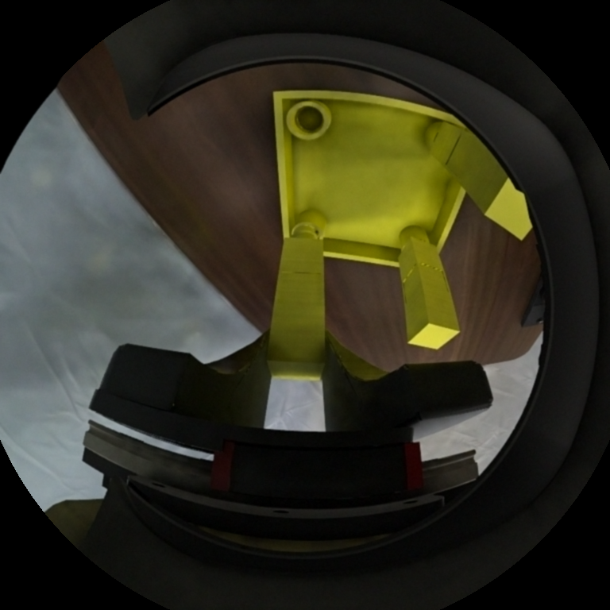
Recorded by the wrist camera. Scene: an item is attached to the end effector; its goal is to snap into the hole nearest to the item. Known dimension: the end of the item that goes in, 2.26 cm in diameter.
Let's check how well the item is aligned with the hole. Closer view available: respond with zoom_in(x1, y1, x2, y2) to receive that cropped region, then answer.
zoom_in(230, 190, 370, 330)
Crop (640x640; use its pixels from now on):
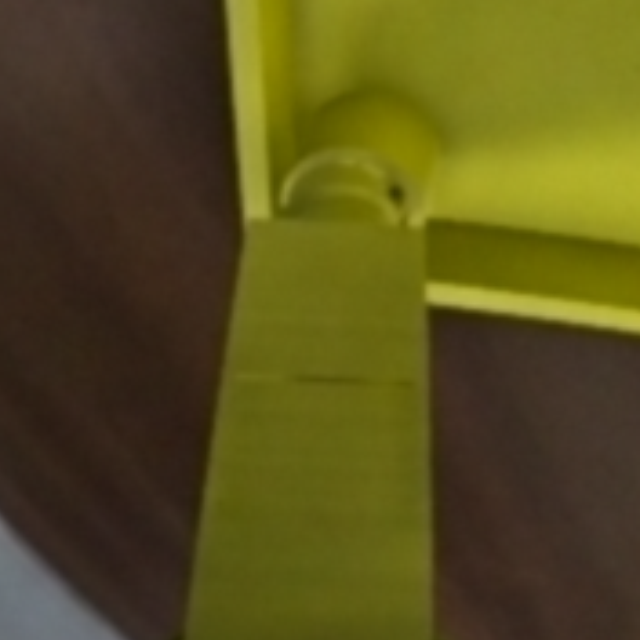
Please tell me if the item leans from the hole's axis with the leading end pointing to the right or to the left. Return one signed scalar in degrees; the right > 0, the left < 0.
-8
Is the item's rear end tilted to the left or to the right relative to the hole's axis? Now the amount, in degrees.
8° right
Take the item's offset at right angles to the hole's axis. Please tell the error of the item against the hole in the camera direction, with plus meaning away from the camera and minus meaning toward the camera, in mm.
-15.1 mm
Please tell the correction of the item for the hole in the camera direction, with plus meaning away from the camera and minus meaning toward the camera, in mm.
+15.1 mm
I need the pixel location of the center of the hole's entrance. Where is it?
(353, 208)
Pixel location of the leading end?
(338, 203)
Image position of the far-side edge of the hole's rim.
(340, 250)
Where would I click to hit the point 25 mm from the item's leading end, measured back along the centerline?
(332, 286)
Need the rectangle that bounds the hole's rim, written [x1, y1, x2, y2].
[297, 161, 409, 253]
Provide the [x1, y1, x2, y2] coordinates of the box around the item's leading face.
[285, 160, 391, 243]
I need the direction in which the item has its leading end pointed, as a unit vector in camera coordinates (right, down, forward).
[0.04, -0.81, 0.58]
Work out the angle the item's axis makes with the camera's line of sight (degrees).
37
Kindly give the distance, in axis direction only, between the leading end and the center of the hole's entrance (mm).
19.8
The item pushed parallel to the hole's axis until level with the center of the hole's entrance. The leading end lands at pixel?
(355, 150)
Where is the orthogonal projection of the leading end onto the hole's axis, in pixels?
(336, 264)
